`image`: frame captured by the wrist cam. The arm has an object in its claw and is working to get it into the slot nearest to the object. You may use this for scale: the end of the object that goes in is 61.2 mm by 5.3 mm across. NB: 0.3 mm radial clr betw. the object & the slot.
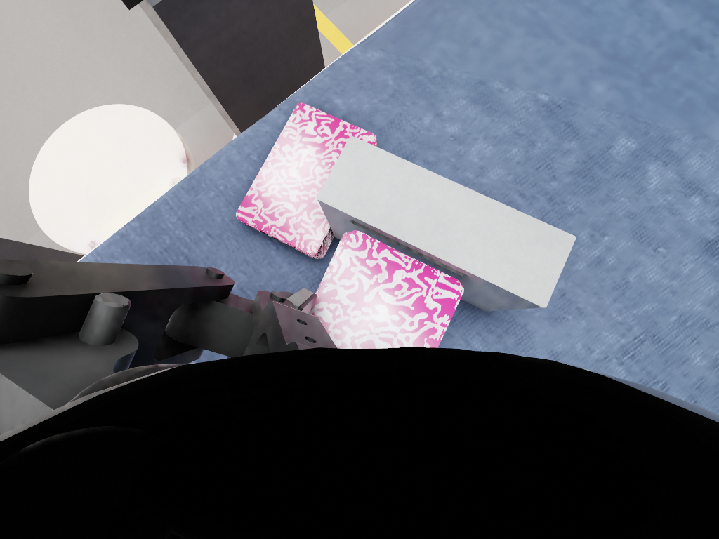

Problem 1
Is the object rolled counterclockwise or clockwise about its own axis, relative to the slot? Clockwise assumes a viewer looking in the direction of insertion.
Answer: Clockwise
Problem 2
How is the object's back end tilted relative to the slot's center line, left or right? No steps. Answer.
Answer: Right
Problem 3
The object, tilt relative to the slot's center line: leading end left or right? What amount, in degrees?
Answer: 2 degrees left
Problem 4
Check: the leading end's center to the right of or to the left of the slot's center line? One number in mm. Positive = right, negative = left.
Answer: 0.5
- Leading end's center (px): (406, 254)
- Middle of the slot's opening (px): (408, 248)
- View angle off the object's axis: 77 degrees
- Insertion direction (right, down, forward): [0.45, -0.88, 0.12]
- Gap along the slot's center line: 2.9 mm
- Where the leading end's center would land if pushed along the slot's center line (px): (409, 249)
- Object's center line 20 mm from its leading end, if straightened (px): (387, 293)
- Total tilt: 2 degrees
